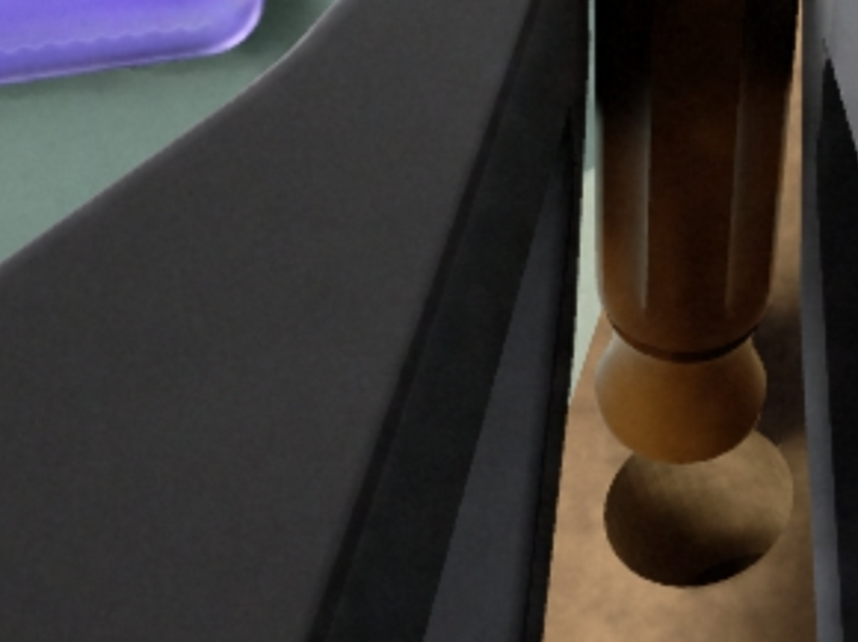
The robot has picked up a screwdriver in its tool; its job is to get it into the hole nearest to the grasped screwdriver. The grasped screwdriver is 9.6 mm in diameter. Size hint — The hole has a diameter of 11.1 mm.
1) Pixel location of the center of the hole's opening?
(697, 501)
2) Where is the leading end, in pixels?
(679, 398)
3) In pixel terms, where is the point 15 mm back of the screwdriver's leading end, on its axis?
(687, 225)
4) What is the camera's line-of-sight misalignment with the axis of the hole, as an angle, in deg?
36
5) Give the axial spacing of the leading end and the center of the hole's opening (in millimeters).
6
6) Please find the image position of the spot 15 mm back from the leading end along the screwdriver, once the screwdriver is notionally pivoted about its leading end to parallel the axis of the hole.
(614, 229)
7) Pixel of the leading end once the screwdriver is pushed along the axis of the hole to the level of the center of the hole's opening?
(701, 455)
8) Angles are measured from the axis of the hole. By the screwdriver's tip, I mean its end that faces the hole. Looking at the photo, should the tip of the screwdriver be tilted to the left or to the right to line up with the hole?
To the right.
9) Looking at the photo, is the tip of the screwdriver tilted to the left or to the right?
To the left.
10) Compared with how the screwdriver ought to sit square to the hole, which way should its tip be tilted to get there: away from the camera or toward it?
Toward it
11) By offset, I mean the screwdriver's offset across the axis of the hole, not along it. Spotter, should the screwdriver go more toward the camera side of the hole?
Yes
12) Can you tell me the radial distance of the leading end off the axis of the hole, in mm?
3
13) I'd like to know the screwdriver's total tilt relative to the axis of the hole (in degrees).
14
